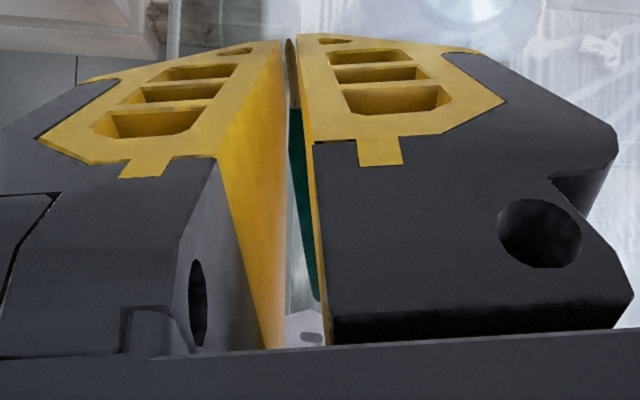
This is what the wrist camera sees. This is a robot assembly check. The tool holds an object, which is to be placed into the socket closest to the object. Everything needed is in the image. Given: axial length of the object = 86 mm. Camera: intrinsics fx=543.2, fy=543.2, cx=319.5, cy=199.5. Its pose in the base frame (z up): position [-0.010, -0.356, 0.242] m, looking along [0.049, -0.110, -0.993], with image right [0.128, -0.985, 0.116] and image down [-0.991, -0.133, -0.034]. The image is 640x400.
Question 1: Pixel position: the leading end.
(318, 299)

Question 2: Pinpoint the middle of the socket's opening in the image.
(311, 337)

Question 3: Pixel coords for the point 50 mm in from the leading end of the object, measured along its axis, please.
(303, 179)

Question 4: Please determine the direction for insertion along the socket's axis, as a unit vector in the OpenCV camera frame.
[-0.17, 0.88, 0.45]

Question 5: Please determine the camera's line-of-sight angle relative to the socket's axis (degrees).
49°

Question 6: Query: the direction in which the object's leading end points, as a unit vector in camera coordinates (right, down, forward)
[0.07, 0.69, 0.72]

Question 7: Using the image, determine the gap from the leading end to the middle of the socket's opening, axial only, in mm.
14.6 mm

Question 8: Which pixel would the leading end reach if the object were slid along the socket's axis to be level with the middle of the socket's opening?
(311, 337)

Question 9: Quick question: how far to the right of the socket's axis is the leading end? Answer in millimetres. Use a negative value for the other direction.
-0.2

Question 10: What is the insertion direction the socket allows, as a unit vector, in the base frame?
[-0.87, 0.00, -0.49]

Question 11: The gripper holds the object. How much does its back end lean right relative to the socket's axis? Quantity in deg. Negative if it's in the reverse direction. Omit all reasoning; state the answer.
-11

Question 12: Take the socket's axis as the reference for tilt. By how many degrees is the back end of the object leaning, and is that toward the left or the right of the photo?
11°, toward the left.

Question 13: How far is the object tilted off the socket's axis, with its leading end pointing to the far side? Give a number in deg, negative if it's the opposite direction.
21

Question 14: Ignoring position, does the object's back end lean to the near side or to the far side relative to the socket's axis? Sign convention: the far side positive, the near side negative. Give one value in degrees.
-21

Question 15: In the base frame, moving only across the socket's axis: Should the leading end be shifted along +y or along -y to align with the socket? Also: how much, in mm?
-y, 0.2 mm

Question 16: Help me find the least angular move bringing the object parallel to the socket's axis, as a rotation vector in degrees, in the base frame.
[7, 19, -12]

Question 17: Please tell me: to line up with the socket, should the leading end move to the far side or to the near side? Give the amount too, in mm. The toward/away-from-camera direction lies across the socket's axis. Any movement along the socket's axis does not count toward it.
0.0 mm

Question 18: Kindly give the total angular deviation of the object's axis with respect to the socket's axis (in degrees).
24°
